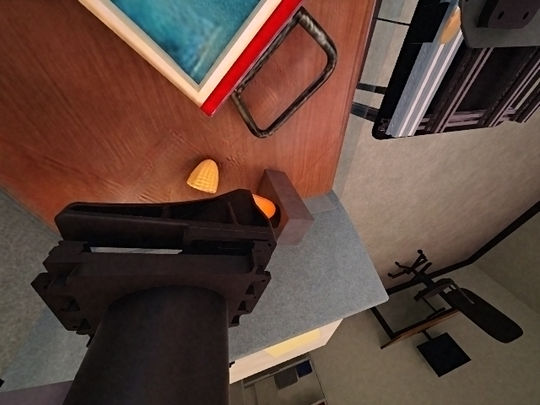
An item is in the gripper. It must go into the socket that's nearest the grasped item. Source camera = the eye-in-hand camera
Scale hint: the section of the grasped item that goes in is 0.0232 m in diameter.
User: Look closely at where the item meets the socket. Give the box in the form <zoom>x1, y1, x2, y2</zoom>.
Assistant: <zoom>250, 170, 350, 270</zoom>
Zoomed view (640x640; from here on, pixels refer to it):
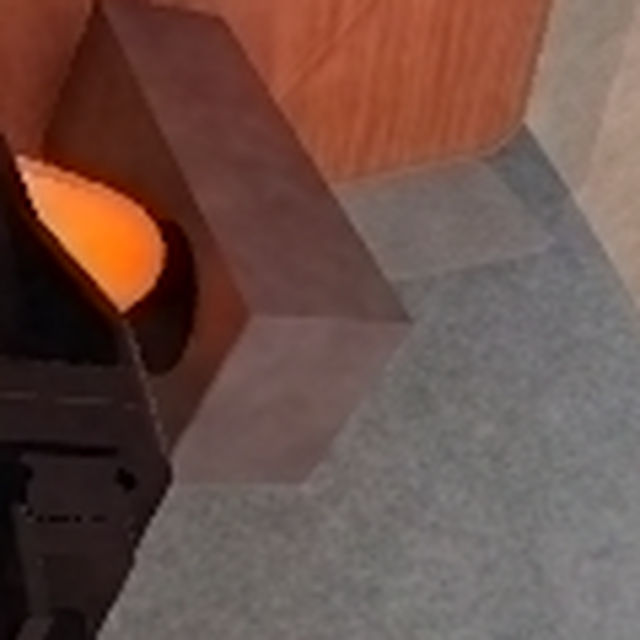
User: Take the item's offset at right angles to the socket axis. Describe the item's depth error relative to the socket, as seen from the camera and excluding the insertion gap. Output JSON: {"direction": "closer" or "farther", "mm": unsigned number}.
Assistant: {"direction": "closer", "mm": 3.9}
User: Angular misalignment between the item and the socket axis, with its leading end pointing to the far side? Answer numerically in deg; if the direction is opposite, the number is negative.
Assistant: +2.2
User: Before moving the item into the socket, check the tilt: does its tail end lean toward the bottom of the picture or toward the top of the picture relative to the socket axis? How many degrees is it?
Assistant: 2.8° down
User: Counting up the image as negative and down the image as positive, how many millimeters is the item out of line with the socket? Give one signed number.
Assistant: -7.6 mm
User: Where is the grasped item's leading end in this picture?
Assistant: (158, 254)
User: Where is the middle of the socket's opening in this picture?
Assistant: (158, 296)
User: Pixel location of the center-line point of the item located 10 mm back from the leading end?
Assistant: (108, 253)
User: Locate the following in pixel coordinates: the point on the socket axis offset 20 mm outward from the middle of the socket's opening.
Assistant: (56, 290)
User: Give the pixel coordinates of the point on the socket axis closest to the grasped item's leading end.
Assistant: (145, 296)
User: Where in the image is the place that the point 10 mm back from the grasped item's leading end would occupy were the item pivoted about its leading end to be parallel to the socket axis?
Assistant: (107, 250)
